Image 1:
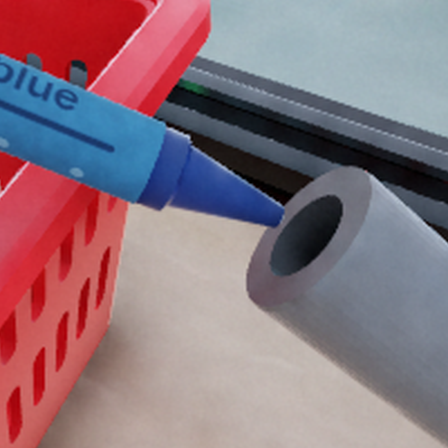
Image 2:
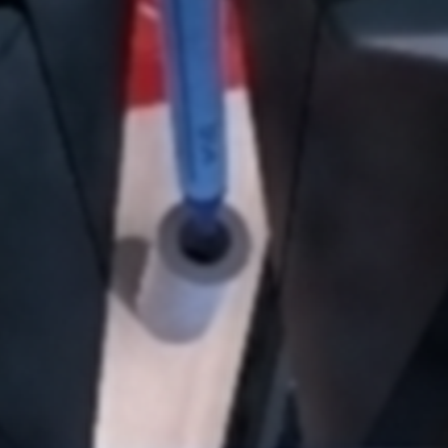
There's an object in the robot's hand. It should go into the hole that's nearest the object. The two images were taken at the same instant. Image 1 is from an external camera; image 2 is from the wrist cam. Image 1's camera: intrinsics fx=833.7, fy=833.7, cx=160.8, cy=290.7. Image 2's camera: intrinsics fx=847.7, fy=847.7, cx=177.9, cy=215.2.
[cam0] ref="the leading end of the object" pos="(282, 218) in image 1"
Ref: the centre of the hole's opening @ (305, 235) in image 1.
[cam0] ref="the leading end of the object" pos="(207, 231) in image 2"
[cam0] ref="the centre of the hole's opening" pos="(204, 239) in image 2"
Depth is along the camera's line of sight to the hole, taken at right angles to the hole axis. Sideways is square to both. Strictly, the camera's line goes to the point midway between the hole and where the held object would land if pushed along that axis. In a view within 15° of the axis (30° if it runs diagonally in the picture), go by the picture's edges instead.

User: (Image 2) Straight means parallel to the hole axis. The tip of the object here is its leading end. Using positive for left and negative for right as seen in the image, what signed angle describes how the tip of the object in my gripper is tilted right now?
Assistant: -15°
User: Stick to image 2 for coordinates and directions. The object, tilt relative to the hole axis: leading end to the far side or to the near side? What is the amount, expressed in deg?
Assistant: Near side, 8°
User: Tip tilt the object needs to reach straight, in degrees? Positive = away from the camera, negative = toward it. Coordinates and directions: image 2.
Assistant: +8°
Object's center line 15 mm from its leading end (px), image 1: (138, 159)
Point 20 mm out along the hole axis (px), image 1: (147, 106)
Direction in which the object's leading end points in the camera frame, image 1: [0.92, 0.35, 0.20]
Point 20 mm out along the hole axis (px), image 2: (225, 190)
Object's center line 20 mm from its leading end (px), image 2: (201, 154)
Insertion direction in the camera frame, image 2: [-0.13, 0.39, 0.91]
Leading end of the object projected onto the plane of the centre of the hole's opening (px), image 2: (204, 237)
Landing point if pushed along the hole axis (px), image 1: (302, 235)
